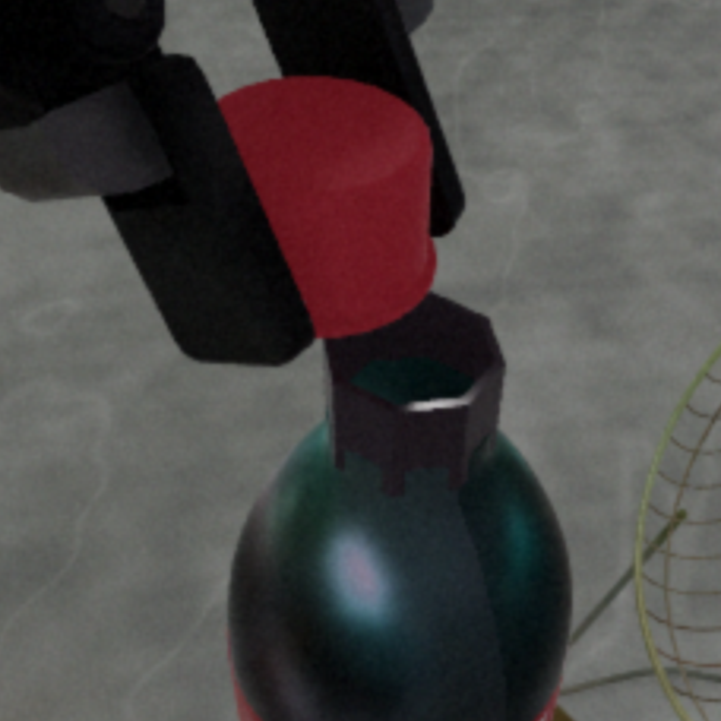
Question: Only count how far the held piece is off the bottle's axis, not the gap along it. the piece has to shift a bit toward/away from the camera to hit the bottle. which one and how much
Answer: toward, 9.3 mm
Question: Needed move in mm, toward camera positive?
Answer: 9.3 mm
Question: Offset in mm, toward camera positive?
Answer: -9.3 mm
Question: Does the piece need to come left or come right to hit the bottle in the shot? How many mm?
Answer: Right, 13.1 mm
